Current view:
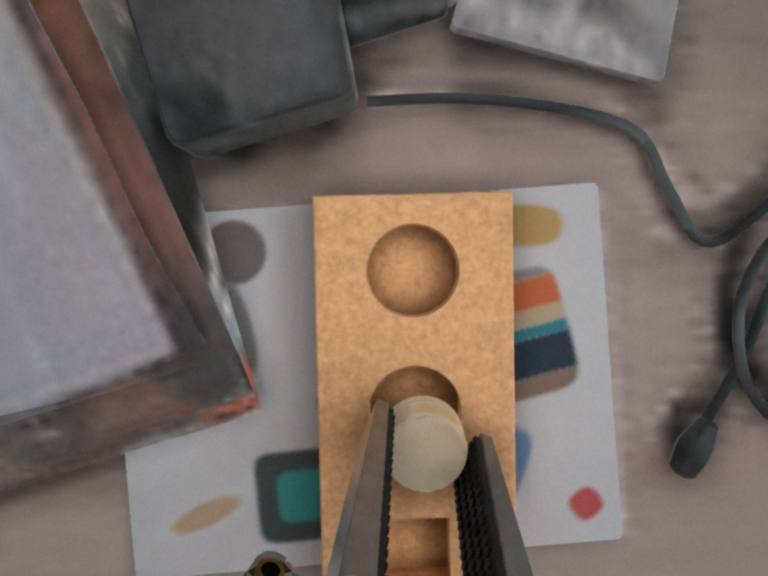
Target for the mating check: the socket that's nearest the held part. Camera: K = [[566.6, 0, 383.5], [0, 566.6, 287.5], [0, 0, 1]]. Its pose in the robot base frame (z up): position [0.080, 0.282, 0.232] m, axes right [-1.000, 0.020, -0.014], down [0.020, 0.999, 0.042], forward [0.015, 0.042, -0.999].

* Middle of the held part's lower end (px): (421, 433)
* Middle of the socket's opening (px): (415, 411)
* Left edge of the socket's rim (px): (369, 419)
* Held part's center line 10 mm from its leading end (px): (424, 445)
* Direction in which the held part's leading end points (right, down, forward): [-0.03, -0.17, 0.99]
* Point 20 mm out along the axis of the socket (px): (417, 427)

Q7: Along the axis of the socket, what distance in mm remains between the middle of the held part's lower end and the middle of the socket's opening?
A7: Can't tell exactly from nearly end-on: roughly 0 to 17 mm. A look from the side would settle it.
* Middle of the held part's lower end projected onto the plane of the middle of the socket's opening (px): (421, 430)

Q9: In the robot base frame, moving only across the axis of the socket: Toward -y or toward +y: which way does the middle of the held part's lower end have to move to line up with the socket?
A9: -y

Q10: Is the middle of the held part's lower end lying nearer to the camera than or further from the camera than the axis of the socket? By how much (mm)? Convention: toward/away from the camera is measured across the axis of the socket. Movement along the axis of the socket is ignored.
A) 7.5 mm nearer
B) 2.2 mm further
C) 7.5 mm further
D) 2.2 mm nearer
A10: C

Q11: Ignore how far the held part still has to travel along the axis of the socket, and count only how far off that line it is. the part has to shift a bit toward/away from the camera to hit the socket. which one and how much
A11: toward, 7.5 mm

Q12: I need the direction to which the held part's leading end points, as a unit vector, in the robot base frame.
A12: [0.04, -0.13, -0.99]

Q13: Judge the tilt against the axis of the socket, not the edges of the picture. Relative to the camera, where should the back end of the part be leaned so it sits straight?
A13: Toward the camera

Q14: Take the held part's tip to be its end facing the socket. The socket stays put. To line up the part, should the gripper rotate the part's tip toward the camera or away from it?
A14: Rotate the tip 7.6° away from the camera.

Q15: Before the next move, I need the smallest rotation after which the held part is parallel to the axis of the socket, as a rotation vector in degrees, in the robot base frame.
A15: [7, 2, 0]
